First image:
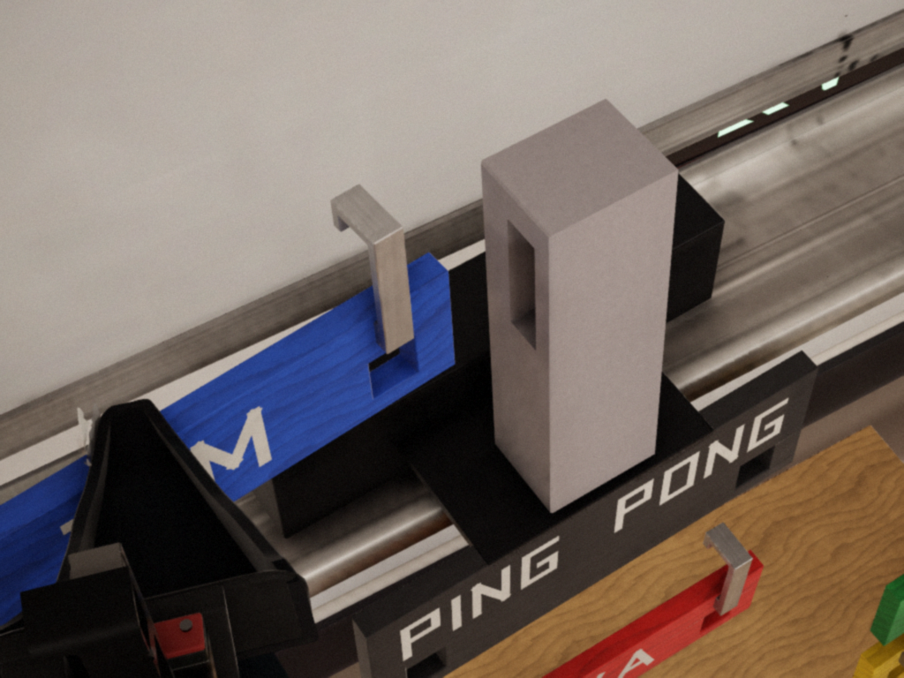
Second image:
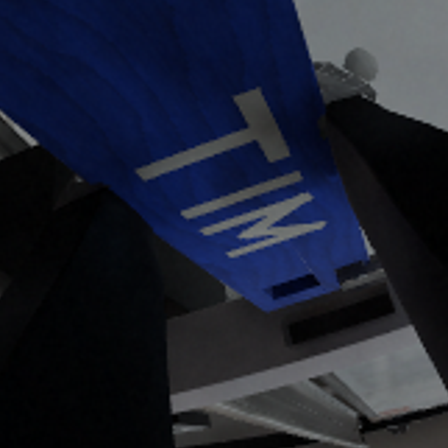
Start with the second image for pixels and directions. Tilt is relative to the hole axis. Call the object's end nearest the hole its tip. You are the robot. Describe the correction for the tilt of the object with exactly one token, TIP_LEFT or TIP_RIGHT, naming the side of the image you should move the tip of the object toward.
TIP_RIGHT
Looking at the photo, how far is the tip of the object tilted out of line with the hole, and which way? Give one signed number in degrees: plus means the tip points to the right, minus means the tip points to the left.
-2°
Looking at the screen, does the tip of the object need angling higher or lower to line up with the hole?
Lower
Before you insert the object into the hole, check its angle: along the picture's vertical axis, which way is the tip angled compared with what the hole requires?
Up
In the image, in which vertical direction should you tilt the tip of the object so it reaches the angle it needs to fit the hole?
Down
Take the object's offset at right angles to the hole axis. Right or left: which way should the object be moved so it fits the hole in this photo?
right
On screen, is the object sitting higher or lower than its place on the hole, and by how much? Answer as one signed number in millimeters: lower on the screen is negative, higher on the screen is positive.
+5 mm
